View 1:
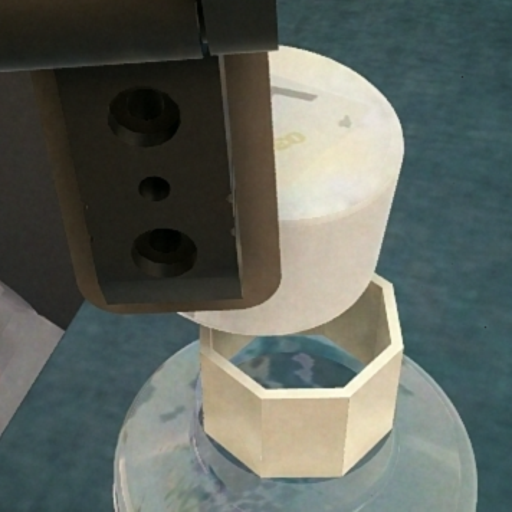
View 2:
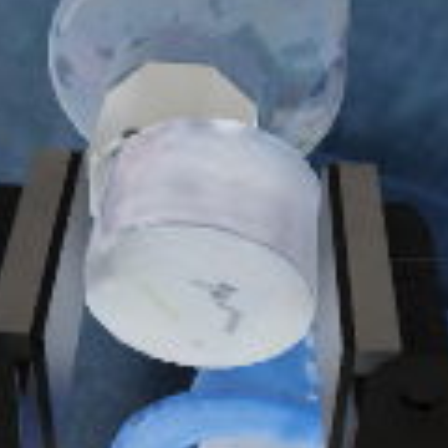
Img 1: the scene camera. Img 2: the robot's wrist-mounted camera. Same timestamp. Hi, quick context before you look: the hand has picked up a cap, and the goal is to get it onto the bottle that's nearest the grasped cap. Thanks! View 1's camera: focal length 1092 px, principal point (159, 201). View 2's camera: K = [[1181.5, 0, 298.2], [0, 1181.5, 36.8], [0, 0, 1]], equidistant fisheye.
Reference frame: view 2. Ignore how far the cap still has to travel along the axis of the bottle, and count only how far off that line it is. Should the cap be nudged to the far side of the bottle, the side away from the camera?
Yes
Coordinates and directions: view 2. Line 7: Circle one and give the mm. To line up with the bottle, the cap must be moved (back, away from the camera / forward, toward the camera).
Back, away from the camera, 7 mm
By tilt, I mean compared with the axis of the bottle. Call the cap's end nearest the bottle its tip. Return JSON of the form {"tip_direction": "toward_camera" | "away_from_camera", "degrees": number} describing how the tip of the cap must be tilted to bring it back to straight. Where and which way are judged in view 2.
{"tip_direction": "away_from_camera", "degrees": 6}
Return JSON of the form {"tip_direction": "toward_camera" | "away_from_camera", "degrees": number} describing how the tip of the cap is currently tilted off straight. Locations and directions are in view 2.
{"tip_direction": "toward_camera", "degrees": 6}
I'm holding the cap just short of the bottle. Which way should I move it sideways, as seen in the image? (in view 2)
Left.
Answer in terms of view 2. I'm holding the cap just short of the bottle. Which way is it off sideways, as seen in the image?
Right.
